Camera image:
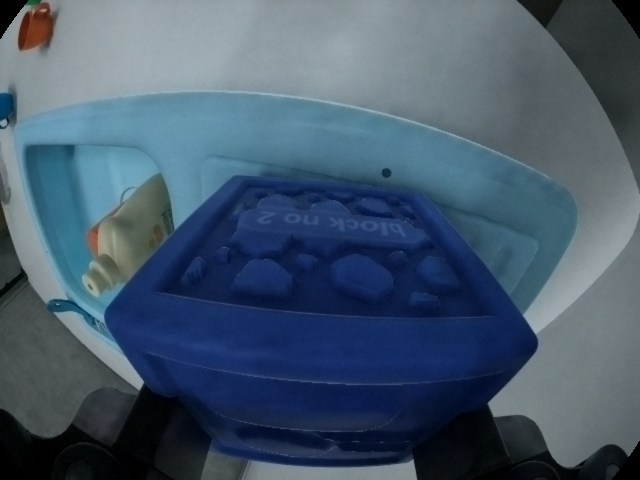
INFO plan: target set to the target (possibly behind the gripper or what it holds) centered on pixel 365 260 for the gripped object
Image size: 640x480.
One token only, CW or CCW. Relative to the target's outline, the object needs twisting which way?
CW

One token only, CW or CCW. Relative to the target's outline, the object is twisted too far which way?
CCW

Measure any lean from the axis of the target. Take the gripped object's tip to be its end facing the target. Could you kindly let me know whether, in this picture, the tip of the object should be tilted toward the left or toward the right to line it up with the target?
The tip should be tilted toward the right.

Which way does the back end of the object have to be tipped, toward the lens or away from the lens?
Away from the lens

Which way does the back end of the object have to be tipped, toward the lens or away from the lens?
Away from the lens

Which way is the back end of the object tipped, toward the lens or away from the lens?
Toward the lens

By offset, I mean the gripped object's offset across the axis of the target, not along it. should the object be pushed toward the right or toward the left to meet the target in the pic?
toward the right

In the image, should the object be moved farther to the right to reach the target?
Yes

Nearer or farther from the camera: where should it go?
farther

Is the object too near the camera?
Yes
